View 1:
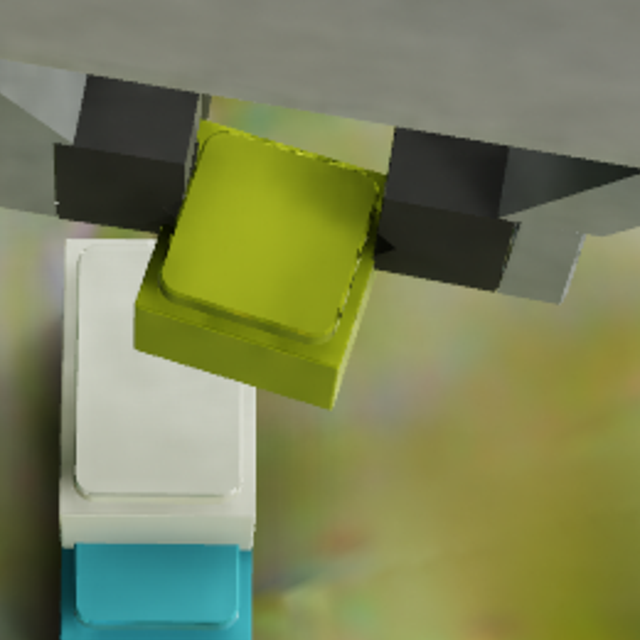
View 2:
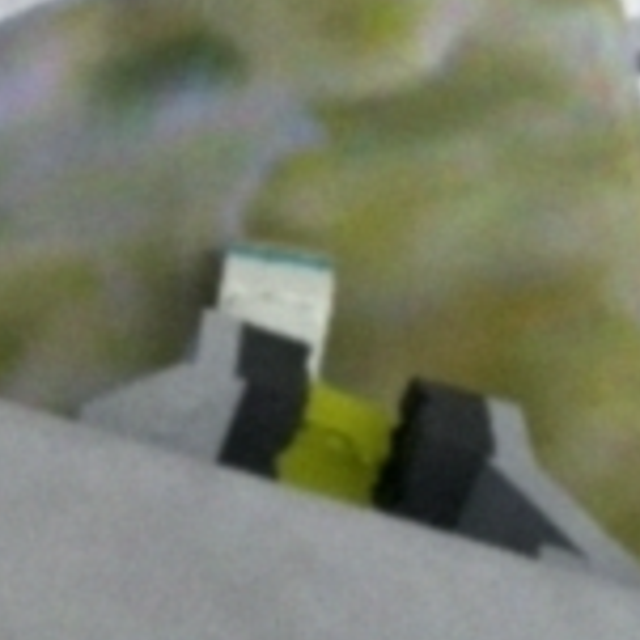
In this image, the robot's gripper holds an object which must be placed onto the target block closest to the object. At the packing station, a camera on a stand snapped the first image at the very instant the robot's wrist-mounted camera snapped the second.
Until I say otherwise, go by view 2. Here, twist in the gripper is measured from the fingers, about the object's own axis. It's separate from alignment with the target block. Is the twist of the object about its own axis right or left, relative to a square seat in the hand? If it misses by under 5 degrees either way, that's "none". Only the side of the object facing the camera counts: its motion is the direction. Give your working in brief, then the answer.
Across its leading end, its midline runs from x=261, y=414 to x=366, y=461
Square in the fingers, that would run from x=258, y=421 to x=369, y=454
So it's rolled about 8° right
=> right

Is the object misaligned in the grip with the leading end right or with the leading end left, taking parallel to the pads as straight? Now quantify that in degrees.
0 degrees

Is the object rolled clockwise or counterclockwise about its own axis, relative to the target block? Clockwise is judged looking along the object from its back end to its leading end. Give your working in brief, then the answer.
Across its leading end, its midline runs from x=261, y=414 to x=366, y=461
Matched to the target block, that would run from x=256, y=429 to x=372, y=446
So it's rolled about 17° clockwise
=> clockwise

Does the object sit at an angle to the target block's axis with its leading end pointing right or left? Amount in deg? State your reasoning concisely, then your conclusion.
Leading end at x=314, y=438
10 mm back along its center line: x=313, y=481
If it were straight, that would be at x=312, y=481
The difference has a component of 0.6 px right
At about 7.8 px/mm, that's 0.6 / 7.8 = 0.1 mm
Its back end leans asin(0.1 / 10) = 1° that way, so its leading end points left
=> left, 1 degree

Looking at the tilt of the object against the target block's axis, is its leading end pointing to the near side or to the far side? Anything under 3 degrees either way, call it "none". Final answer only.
none

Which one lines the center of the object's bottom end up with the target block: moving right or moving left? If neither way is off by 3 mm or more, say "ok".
left

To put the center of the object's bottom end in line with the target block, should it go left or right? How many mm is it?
left, 7.9 mm

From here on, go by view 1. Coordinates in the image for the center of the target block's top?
x=158, y=368

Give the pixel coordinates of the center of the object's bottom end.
x=263, y=288

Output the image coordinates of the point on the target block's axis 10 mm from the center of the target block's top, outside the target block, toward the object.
x=159, y=326

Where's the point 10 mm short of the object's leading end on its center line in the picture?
x=268, y=239

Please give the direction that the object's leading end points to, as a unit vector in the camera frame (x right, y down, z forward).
[0.00, 0.31, 0.95]

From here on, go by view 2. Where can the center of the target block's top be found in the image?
x=262, y=371

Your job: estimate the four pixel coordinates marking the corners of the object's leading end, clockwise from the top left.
x=289, y=368, x=393, y=415, x=338, y=505, x=235, y=460

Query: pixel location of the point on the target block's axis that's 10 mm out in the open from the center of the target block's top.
x=258, y=408

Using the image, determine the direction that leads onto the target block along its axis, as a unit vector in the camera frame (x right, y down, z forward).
[-0.04, -0.33, 0.94]

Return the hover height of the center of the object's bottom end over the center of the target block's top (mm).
16.4 mm

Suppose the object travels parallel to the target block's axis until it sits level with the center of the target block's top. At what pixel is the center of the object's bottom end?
x=317, y=374

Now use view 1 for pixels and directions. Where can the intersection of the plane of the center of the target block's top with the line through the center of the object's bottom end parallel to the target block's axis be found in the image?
x=256, y=359

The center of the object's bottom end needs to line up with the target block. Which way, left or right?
left

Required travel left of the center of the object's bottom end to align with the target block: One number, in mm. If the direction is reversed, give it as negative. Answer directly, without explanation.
7.9
